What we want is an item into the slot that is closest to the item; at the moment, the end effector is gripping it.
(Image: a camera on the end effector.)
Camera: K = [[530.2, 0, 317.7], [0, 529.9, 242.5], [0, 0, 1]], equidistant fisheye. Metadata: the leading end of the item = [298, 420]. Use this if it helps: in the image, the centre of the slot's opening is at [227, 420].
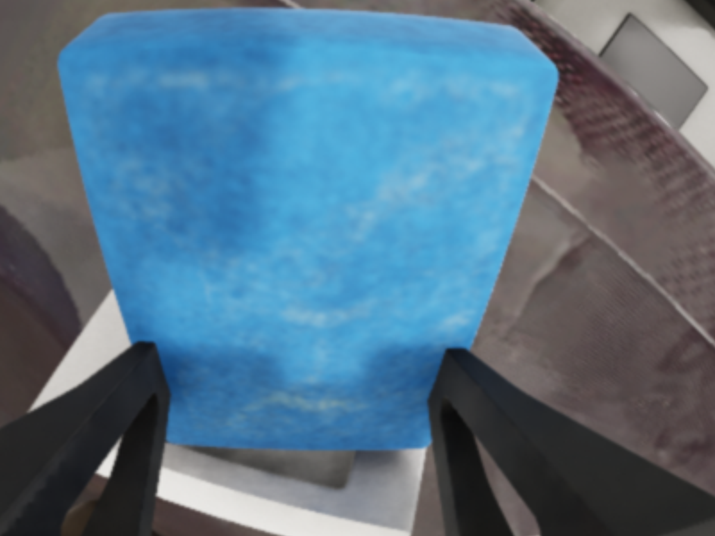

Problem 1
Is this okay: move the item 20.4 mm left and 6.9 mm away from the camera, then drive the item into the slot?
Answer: Not yet. Twist the item 15.1° clockwise, as seen from its rear end. Then make that move, and push it straight in.
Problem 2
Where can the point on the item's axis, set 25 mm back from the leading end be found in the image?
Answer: [299, 369]
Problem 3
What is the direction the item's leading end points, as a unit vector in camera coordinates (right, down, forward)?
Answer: [-0.04, 0.76, 0.65]
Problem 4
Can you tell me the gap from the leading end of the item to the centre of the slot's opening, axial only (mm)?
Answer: 7.5 mm
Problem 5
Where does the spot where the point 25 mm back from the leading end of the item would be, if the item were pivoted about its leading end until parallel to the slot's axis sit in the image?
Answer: [297, 369]
